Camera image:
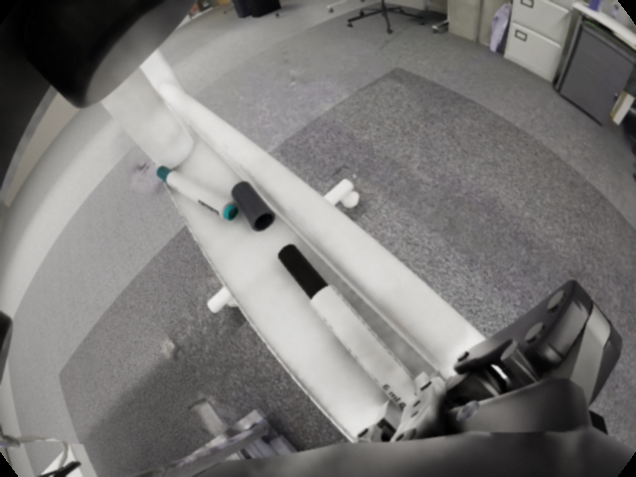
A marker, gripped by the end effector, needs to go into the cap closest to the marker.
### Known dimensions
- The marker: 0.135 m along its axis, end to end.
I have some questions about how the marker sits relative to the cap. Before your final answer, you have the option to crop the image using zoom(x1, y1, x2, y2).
zoom(210, 180, 330, 300)
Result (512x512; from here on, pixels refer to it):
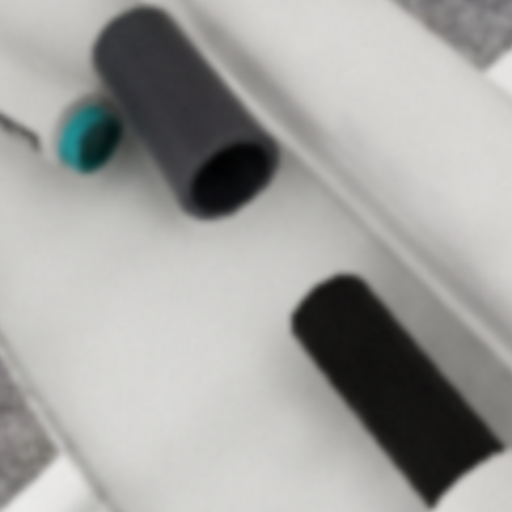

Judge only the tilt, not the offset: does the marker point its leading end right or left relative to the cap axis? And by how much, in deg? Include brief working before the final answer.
Leading end at (326, 305)
30 mm back along its center line: (441, 446)
If it were straight, that would be at (437, 450)
The difference has a component of 5.4 px right
At about 6.95 px/mm, that's 5.4 / 6.95 = 0.8 mm
Its back end leans asin(0.8 / 30) = 2° that way, so its leading end points left
Answer: 2° left

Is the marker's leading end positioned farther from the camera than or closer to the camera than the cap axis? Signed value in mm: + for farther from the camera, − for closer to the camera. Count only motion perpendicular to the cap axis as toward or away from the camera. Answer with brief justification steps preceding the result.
Leading end at (326, 305), cap at (229, 176)
Gap along the axis ≈ 32.8 mm
Pushed straight in, it lands at (226, 170)
Its miss has a component of 6.1 px closer to the camera
Scale that way ≈ 3.55 px/mm
Offset = 6.1 / 3.55 = 1.7 mm
Answer: -1.7

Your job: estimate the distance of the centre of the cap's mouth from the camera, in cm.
19.4 cm

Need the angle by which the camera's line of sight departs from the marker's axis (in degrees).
60

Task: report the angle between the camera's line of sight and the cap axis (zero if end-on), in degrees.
53
